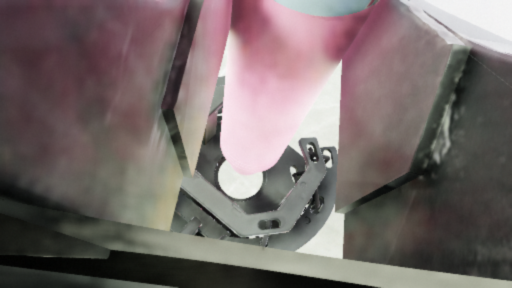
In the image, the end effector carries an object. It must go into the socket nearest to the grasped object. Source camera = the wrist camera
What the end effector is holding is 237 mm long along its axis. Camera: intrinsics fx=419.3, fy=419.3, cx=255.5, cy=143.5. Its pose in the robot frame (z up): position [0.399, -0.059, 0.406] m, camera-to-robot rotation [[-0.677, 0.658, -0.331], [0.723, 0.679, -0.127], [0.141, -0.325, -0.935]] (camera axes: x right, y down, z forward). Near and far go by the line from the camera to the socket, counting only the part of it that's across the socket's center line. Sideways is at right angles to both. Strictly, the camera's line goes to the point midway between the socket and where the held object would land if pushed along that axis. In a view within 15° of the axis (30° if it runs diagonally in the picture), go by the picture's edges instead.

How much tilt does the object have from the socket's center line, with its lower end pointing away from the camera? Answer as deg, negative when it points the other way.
+1
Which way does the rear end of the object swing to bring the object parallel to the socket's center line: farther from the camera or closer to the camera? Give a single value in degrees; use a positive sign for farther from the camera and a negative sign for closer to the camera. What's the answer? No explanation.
+1
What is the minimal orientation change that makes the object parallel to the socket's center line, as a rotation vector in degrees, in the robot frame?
[-1, -1, 0]
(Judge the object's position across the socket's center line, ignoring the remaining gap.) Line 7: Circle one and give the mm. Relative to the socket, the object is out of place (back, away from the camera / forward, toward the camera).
Back, away from the camera, 5.1 mm
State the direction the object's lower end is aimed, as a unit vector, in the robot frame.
[-0.02, 0.01, -1.00]
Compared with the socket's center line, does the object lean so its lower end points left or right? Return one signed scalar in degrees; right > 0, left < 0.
+1
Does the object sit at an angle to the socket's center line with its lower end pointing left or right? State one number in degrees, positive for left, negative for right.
-1
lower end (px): x=245, y=162
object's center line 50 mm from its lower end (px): x=255, y=133
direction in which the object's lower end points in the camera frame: [-0.12, 0.32, 0.94]
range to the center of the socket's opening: 25.5 cm
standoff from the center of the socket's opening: 11.2 mm
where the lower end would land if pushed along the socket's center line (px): x=243, y=167
